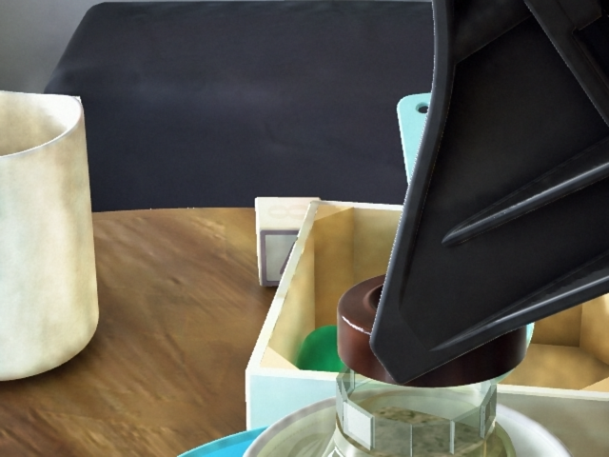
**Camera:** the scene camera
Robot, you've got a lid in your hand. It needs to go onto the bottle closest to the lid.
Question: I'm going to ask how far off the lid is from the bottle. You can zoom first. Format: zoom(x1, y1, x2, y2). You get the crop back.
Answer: zoom(229, 77, 609, 457)
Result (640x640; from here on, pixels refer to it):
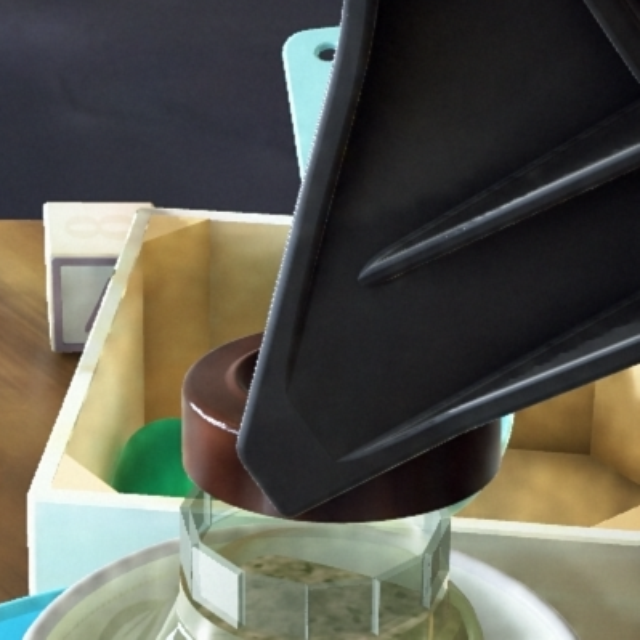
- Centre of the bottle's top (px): (315, 512)
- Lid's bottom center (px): (341, 457)
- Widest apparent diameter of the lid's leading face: 318 px
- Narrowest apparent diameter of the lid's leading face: 127 px
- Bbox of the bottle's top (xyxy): [179, 441, 449, 588]
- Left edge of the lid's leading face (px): (182, 456)
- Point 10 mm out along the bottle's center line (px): (316, 453)
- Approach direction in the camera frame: [0.02, 0.88, 0.47]
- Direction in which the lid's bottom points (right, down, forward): [0.03, 0.94, 0.34]
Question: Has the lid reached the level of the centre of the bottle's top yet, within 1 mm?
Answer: No
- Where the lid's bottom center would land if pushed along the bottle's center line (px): (339, 527)
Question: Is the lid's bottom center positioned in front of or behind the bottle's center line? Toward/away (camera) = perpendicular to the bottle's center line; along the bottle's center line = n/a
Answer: In front
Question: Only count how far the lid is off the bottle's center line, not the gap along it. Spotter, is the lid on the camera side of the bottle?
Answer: Yes
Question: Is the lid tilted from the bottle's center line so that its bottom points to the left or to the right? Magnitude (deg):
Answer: Right, 1°
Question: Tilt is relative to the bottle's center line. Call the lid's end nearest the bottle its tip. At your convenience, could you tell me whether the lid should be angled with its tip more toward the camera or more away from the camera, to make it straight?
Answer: Away
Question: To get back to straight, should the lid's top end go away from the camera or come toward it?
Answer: Toward
